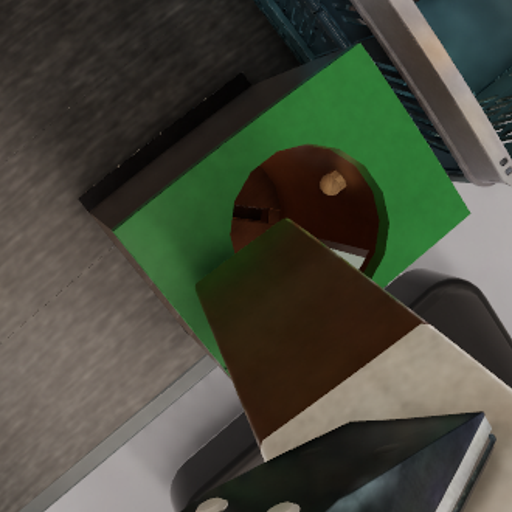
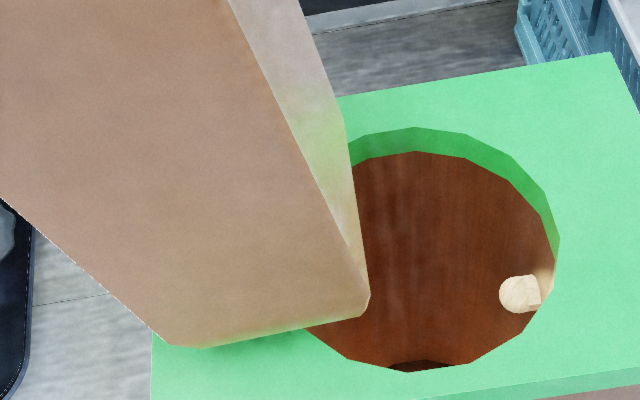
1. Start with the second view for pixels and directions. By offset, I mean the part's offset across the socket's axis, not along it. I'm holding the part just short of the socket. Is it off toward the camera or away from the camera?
It's off toward the camera.
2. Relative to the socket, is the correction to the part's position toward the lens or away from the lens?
Away from the lens
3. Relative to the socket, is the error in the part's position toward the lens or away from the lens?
Toward the lens
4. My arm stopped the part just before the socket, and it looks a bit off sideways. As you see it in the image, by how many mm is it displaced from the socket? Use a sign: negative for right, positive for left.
+30.7 mm
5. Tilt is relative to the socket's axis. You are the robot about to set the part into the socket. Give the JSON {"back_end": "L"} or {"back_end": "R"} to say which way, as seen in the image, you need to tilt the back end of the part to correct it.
{"back_end": "R"}
